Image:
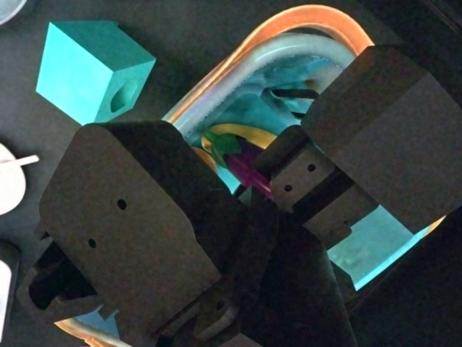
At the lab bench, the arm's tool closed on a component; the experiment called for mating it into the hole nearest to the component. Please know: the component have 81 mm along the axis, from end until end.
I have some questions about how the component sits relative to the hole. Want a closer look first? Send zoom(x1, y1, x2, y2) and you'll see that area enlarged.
zoom(90, 0, 290, 200)
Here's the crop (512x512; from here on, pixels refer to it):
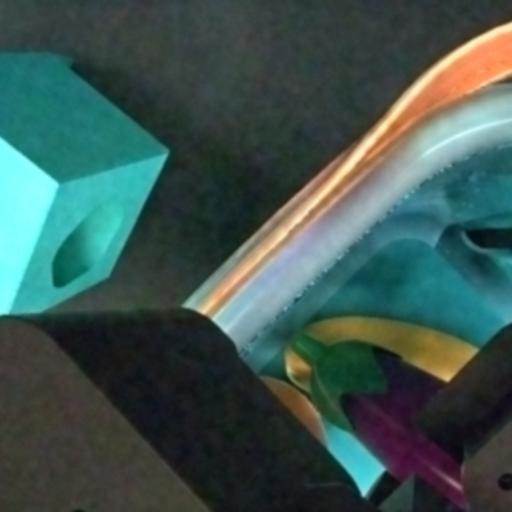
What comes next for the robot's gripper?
Tilt the component's rear end 3 degrees toward the bottom of the picture, pivoting on its leading end. Shift the component 15.1 mm toward the bottom of the picture and 2.2 mm further from the camera. Then guide it straight in.
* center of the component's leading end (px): (294, 339)
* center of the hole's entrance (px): (87, 244)
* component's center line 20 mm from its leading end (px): (351, 379)
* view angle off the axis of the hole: 71 degrees
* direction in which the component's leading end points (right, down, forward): [-0.81, -0.57, -0.12]
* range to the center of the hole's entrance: 20.7 cm
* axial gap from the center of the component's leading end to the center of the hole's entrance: 60.9 mm
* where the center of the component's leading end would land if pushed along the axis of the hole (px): (118, 199)
